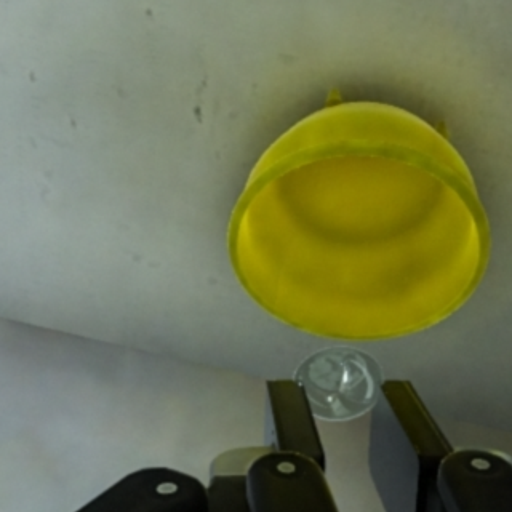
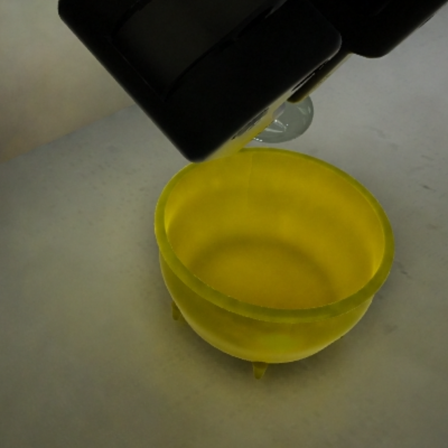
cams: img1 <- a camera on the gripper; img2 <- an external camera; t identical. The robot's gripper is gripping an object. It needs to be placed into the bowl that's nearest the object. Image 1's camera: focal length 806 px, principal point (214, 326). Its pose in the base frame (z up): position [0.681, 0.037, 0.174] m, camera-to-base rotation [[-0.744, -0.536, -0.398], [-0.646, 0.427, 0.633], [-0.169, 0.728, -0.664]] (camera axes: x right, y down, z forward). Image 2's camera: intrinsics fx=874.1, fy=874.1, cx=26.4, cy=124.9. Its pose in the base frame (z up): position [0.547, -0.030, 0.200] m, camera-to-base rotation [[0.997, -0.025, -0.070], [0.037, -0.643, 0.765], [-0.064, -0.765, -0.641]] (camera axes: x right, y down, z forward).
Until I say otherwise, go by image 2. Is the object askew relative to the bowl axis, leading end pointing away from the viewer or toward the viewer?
away
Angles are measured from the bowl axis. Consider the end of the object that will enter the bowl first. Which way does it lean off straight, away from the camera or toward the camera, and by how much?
Away from the camera, 10°
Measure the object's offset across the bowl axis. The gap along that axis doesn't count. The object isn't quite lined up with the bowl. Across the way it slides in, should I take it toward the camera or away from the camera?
toward
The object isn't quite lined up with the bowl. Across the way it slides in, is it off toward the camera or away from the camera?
away
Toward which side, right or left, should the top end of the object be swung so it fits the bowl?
right
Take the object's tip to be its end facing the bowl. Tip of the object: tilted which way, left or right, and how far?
3° to the right
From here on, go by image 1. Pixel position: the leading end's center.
(336, 371)
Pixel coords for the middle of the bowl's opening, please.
(354, 255)
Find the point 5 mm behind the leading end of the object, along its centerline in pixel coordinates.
(339, 389)
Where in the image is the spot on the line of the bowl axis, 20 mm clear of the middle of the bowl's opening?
(349, 318)
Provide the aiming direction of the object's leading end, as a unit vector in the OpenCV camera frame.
[-0.01, -0.71, 0.71]
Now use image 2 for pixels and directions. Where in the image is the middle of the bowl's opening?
(271, 222)
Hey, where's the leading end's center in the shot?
(269, 119)
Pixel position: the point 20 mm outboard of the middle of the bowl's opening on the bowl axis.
(281, 164)
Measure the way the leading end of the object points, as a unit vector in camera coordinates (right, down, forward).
[0.17, 0.65, 0.74]
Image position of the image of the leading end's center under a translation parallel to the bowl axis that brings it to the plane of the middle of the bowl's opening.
(256, 207)
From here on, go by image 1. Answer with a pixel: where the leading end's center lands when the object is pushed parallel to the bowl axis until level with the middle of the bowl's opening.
(345, 274)
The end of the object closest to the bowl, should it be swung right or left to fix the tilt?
It should be swung right.
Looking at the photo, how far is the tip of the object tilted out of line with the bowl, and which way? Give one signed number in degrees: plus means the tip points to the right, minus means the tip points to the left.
-10°
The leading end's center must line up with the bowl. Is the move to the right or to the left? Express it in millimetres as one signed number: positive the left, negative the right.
-1.7
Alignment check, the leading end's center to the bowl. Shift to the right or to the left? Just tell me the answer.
right
